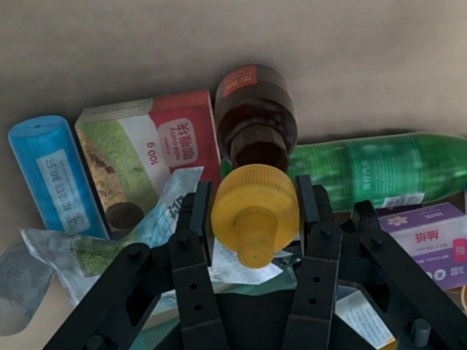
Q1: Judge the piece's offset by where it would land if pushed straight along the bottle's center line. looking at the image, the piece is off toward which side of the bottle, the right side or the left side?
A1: the left side

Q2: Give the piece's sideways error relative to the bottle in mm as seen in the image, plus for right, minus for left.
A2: -6 mm

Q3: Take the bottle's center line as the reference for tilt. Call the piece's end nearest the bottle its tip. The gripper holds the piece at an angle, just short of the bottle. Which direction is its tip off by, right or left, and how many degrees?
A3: Right, 4 degrees

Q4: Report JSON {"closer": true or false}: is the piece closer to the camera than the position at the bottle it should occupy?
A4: {"closer": true}
